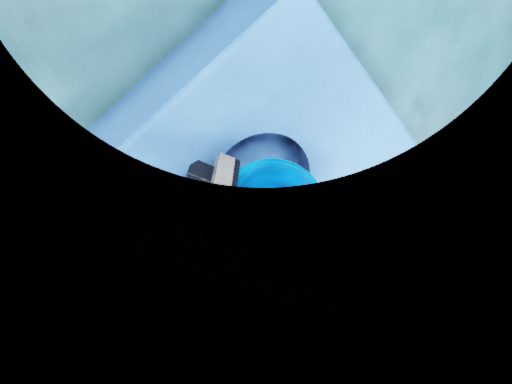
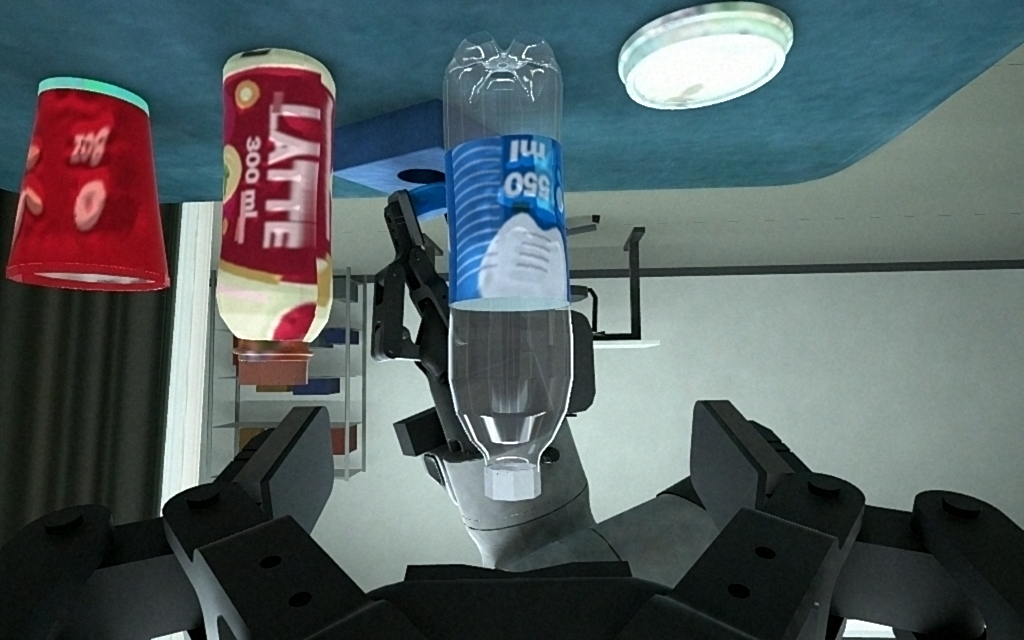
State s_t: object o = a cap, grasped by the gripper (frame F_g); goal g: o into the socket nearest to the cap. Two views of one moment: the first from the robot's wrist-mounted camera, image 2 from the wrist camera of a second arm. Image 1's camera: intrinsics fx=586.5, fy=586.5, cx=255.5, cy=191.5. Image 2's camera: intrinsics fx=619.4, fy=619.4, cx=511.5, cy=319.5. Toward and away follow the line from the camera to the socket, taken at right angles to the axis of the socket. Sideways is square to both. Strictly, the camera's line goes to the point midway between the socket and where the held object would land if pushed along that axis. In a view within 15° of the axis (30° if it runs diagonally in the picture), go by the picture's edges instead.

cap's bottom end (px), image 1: (272, 204)
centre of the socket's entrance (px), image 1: (262, 180)
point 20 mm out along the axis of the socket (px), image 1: (282, 211)
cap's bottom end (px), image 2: (422, 190)
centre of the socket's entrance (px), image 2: (422, 176)
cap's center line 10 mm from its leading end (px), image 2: (427, 204)
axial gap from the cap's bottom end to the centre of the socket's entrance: 10.4 mm
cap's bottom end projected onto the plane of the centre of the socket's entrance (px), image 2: (422, 175)
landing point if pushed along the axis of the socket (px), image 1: (261, 188)

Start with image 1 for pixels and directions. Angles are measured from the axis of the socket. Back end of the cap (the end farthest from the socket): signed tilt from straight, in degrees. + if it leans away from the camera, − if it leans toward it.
-11°

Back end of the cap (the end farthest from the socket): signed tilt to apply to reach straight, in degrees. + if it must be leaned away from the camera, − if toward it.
11°

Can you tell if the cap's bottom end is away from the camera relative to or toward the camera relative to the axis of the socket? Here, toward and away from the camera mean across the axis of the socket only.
away

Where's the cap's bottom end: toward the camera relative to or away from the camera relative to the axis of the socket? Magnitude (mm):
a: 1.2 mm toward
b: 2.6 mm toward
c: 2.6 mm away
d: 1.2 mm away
c

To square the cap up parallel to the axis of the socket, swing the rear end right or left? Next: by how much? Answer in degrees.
right, 15 deg

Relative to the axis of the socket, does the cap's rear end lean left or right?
left
